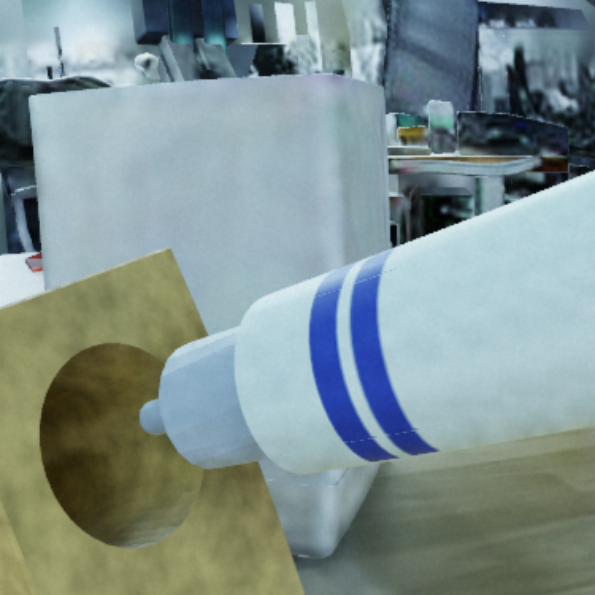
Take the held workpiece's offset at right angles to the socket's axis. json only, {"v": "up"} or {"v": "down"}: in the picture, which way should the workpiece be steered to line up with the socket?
{"v": "down"}
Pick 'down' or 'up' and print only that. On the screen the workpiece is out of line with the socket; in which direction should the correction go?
down
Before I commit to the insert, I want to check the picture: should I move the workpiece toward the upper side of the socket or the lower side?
Move it toward the lower side in the picture.
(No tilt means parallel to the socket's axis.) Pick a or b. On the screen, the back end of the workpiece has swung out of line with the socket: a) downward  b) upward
a
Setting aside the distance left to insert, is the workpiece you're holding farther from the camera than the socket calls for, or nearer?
Farther
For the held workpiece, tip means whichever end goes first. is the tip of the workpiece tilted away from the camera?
no
